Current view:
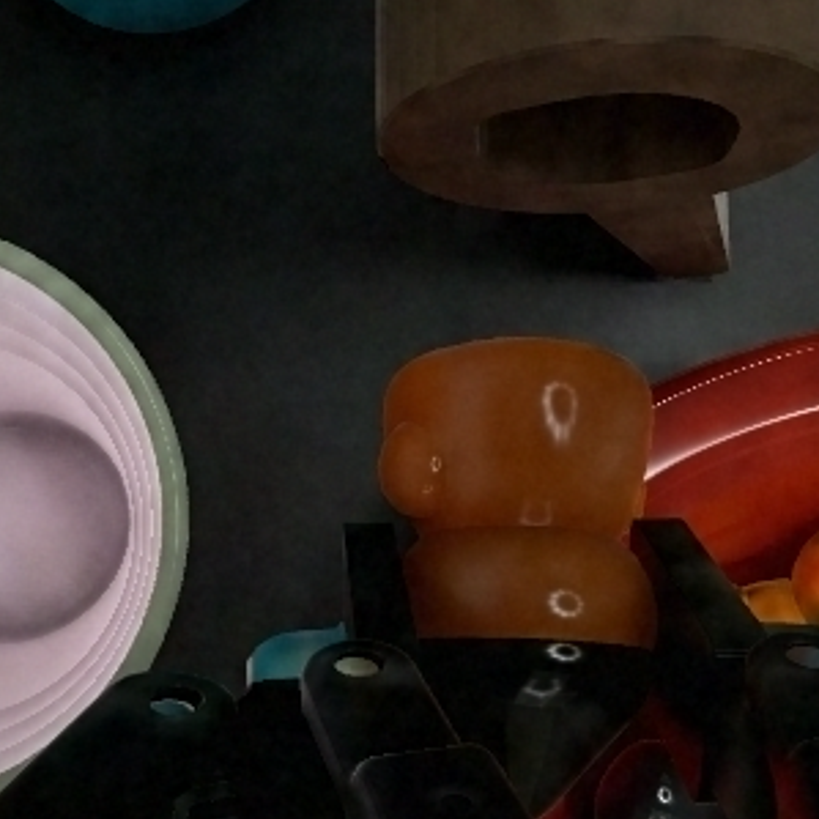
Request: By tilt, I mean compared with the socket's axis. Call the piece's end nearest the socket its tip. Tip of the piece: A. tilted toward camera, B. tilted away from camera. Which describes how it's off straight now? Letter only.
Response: B

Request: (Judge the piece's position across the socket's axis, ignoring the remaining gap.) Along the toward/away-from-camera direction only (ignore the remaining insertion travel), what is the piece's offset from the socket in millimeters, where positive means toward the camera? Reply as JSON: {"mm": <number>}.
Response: {"mm": 9.4}

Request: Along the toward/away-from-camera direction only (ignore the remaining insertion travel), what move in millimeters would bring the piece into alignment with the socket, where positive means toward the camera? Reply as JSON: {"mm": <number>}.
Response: {"mm": -9.4}

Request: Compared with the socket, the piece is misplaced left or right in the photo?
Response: Left

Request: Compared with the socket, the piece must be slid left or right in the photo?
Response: Right
